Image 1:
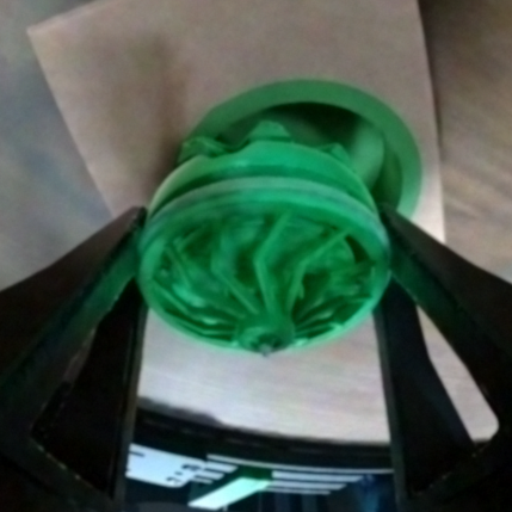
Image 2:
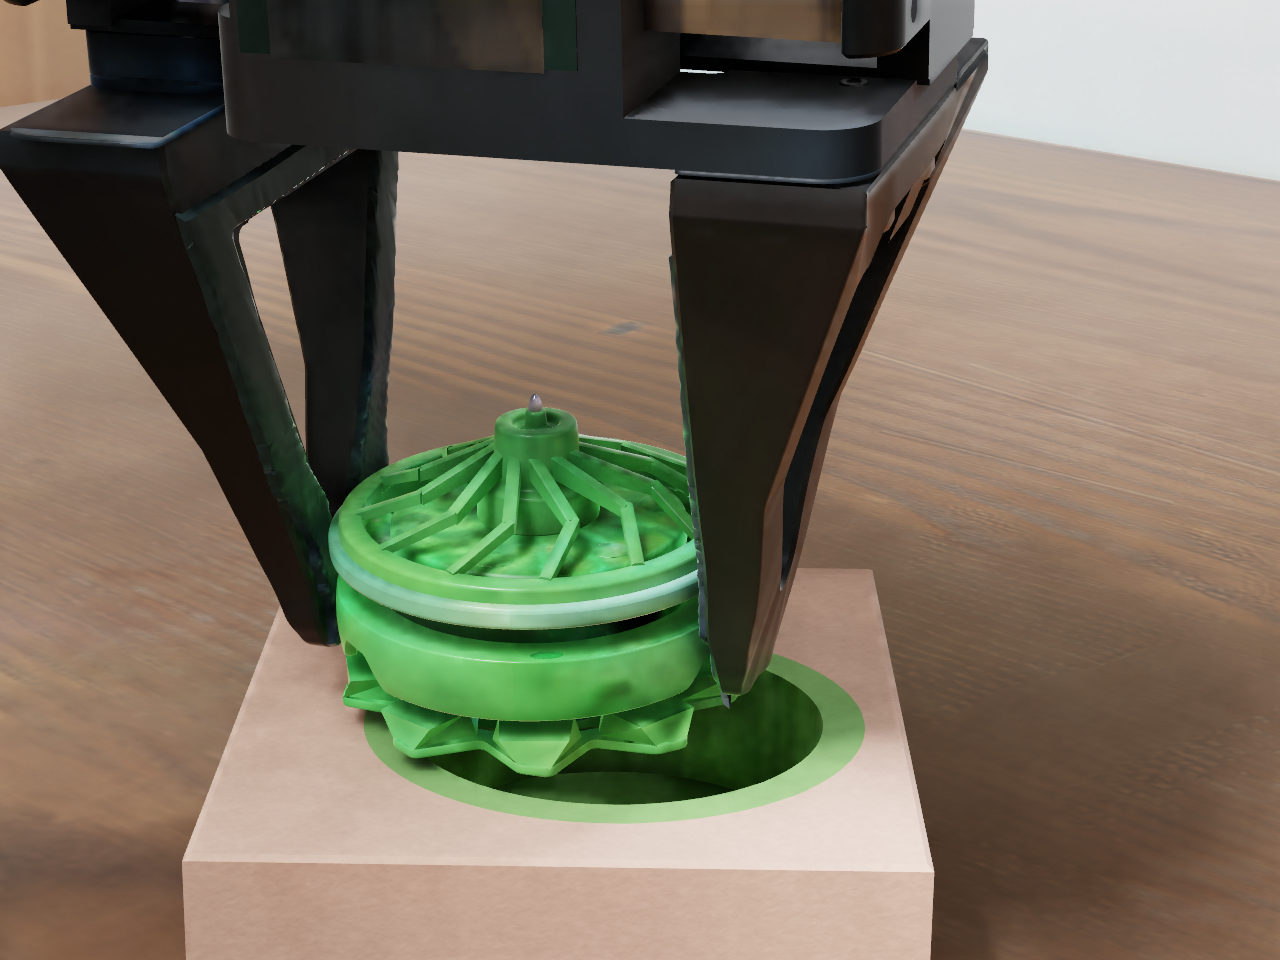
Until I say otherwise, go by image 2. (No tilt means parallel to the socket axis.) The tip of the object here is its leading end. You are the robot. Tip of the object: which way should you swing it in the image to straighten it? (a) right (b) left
b

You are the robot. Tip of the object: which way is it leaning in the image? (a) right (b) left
a

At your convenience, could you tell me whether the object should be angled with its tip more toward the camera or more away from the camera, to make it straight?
Toward

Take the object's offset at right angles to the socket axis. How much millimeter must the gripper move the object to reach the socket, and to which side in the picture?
8.9 mm to the right

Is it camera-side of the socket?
No.
